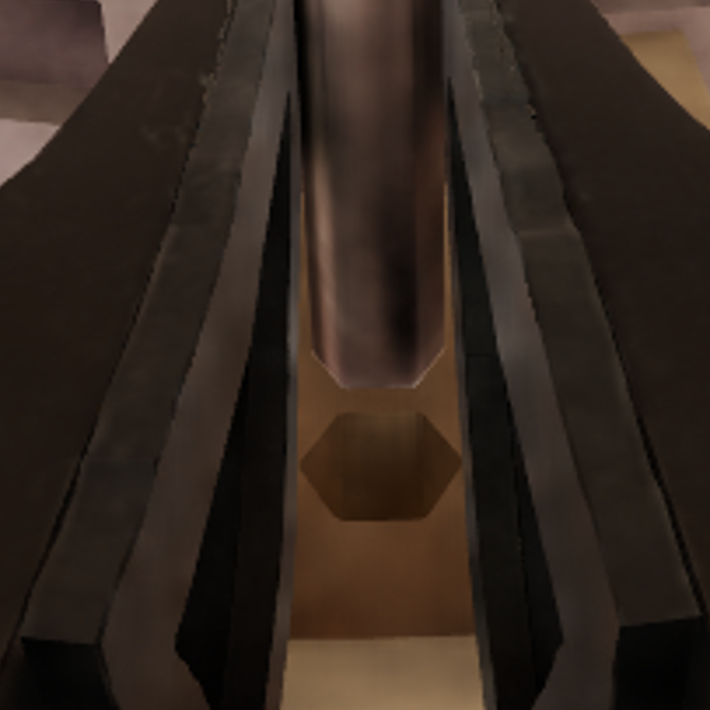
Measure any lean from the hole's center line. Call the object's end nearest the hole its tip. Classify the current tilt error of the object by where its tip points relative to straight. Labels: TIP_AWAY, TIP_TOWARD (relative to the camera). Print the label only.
TIP_TOWARD
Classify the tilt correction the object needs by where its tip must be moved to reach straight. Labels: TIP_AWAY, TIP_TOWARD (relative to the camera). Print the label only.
TIP_AWAY
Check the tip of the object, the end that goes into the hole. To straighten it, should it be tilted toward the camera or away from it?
Away from it
